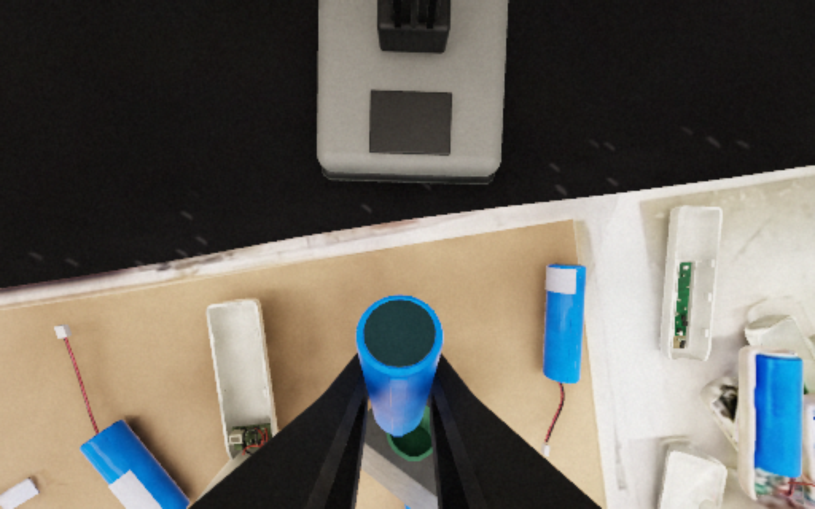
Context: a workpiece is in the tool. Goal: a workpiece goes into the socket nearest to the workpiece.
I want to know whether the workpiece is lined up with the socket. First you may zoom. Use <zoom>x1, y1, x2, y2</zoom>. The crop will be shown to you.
<zoom>190, 130, 540, 480</zoom>
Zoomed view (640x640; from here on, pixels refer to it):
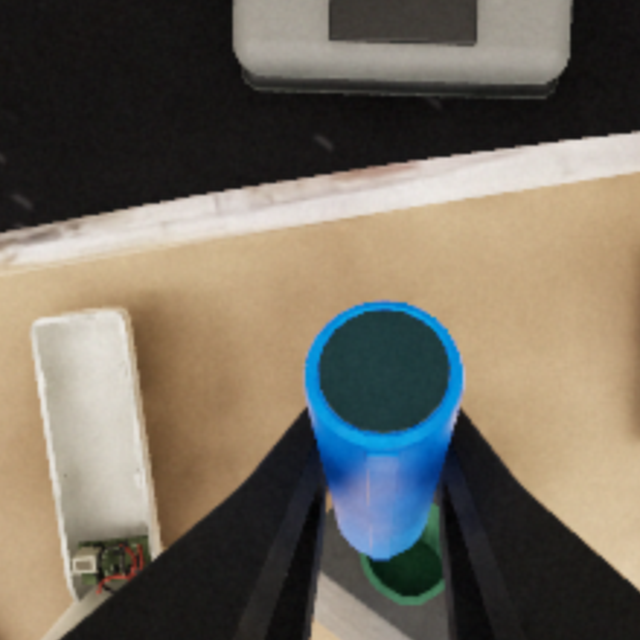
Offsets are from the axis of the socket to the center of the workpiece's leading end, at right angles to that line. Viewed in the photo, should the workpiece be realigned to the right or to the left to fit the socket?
Right
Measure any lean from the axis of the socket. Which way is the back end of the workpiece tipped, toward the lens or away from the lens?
Toward the lens
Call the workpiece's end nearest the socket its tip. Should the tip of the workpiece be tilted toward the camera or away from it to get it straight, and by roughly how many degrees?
Toward the camera, 13°
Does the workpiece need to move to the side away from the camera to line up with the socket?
Yes
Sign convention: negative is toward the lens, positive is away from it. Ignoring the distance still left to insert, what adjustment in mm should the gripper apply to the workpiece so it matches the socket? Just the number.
2.8
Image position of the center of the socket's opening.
(409, 546)
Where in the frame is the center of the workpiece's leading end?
(382, 506)
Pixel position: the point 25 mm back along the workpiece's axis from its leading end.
(382, 475)
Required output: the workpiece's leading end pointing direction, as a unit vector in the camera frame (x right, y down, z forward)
[-0.03, 0.64, 0.76]
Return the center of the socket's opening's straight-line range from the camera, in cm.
17.2 cm
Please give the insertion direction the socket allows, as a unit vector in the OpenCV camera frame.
[-0.03, 0.80, 0.59]
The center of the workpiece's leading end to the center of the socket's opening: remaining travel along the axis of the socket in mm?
26.7 mm
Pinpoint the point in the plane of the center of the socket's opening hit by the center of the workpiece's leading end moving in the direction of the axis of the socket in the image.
(381, 556)
